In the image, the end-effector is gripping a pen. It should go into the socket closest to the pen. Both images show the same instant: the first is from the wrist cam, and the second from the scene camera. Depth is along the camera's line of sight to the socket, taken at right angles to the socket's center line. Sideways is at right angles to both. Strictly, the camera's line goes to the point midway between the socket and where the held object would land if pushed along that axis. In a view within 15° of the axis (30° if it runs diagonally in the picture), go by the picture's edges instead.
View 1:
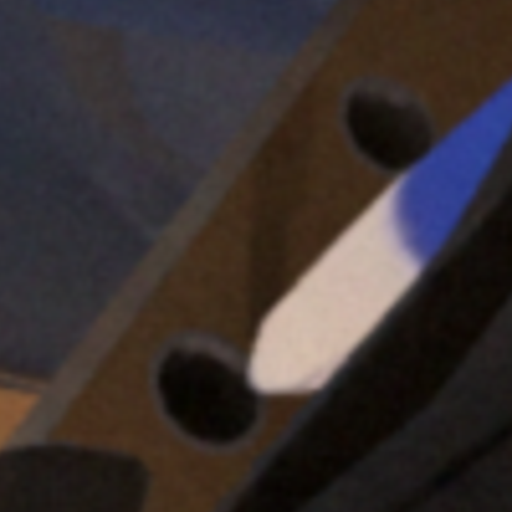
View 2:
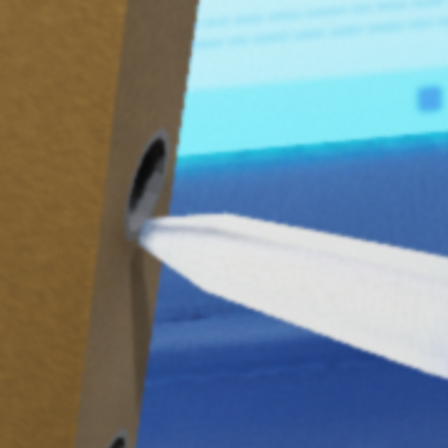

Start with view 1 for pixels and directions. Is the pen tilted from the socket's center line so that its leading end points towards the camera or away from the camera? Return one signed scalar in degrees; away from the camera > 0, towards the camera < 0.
+2
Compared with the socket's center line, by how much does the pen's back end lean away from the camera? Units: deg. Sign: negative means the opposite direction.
-2
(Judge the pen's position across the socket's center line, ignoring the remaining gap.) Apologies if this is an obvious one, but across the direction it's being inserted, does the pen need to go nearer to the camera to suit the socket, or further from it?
nearer
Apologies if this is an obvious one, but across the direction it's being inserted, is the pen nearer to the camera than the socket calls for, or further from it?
further
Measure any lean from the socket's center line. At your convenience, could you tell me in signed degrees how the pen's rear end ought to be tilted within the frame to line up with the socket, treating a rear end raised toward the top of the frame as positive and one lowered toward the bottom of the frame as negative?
+2°
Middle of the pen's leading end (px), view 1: (260, 379)
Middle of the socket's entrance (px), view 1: (208, 391)
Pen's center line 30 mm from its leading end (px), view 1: (421, 249)
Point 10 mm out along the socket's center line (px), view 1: (257, 346)
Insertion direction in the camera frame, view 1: [-0.45, 0.54, 0.71]
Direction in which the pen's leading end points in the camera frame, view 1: [-0.45, 0.51, 0.73]
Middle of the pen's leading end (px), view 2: (144, 232)
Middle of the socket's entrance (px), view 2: (147, 184)
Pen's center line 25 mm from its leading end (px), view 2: (374, 297)
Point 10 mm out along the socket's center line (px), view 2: (235, 210)
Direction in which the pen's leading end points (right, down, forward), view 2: [-0.87, -0.27, 0.42]
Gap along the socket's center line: 1.4 mm
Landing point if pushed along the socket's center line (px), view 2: (132, 228)
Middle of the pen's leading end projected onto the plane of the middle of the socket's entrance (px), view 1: (253, 385)
